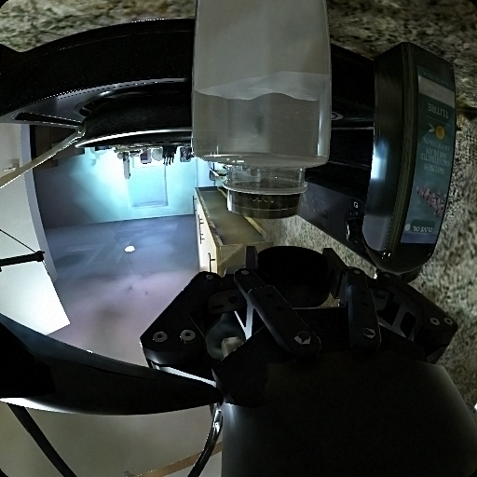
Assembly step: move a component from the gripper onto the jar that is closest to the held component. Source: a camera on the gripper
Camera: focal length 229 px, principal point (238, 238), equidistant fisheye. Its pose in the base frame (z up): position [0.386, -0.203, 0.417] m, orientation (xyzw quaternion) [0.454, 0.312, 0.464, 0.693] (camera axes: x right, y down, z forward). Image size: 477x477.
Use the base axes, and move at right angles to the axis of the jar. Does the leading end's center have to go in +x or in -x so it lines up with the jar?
+x
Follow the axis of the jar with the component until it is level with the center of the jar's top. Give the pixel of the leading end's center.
(300, 217)
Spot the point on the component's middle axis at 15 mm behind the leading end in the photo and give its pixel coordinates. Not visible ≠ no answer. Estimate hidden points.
(292, 281)
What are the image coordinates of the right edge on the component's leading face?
(334, 266)
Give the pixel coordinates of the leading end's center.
(294, 262)
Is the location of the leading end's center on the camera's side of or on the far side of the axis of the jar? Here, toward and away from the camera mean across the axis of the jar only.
camera's side
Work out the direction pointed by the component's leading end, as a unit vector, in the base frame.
[0.02, 0.01, -1.00]
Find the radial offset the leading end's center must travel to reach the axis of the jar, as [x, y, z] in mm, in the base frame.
[10.5, -26.2, 0.0]
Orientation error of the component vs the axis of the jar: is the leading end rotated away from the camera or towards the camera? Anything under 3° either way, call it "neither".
neither
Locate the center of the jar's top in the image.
(263, 208)
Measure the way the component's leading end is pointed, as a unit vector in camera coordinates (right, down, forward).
[0.02, -0.92, -0.38]
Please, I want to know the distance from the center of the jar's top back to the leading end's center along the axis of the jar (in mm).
30.8 mm
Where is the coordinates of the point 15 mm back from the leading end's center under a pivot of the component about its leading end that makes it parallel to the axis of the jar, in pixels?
(292, 281)
